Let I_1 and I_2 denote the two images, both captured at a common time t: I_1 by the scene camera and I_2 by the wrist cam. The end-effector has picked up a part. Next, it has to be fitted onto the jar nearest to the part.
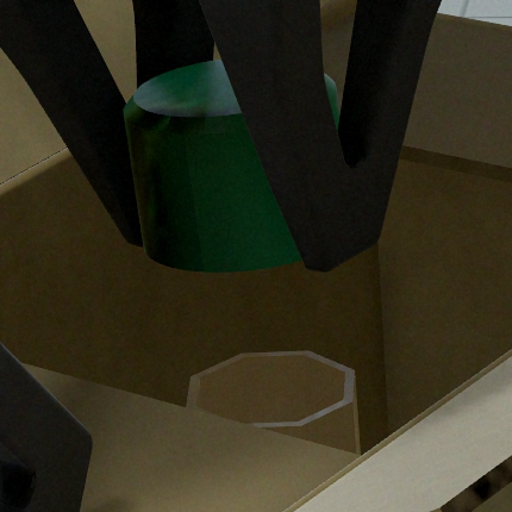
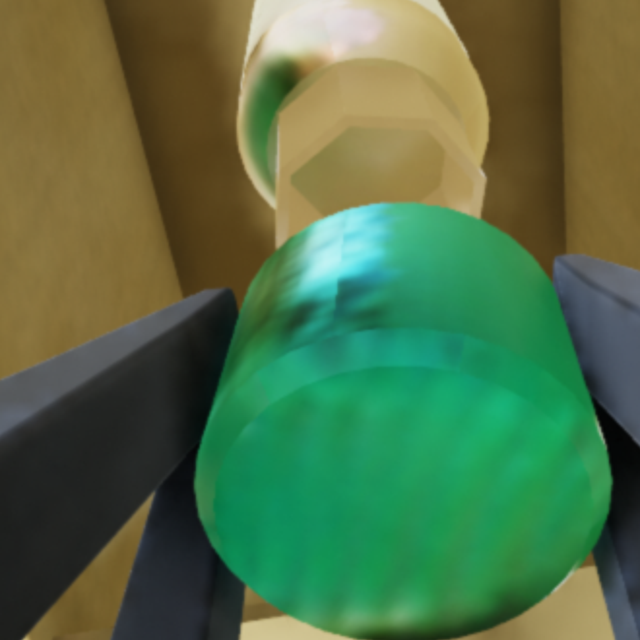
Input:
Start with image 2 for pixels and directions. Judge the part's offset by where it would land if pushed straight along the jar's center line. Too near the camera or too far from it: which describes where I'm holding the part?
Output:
Too far from it.

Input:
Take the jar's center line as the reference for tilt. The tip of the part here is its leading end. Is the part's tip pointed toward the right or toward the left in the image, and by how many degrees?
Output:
Toward the right, 5°

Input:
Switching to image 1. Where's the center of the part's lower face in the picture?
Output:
(248, 234)

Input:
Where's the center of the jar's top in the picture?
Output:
(270, 387)

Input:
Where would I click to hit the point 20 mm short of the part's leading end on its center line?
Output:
(231, 105)

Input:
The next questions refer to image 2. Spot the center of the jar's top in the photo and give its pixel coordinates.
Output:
(380, 213)

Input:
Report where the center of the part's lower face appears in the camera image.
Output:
(401, 347)

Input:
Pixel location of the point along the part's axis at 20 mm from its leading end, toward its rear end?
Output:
(407, 491)

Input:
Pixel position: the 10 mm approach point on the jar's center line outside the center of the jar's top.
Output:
(388, 253)

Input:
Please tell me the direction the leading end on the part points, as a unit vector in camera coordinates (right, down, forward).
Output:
[0.01, -0.45, 0.89]

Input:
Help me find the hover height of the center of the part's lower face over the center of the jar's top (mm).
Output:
26 mm

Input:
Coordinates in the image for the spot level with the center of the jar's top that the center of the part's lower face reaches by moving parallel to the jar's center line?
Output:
(376, 227)

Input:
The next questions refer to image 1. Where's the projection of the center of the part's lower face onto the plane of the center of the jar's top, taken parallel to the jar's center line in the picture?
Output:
(259, 391)
